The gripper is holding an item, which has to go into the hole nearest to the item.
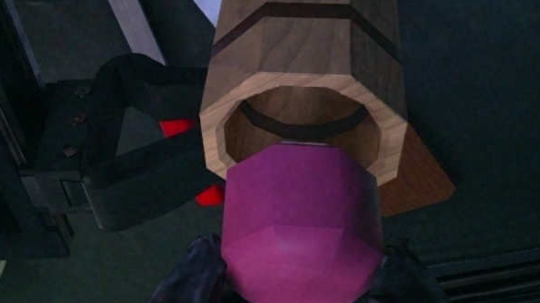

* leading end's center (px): (298,171)
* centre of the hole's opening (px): (301,146)
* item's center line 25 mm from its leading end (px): (300,292)
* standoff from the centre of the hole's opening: 13 mm
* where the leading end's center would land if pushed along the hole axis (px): (301,123)
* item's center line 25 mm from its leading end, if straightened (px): (291,289)

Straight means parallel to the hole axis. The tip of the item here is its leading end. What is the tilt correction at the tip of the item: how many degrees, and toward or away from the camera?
2° away from the camera

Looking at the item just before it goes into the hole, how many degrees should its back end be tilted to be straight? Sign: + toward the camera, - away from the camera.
+2°

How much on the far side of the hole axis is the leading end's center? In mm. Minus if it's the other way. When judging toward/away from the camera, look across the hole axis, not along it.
-7

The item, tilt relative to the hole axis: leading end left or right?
left
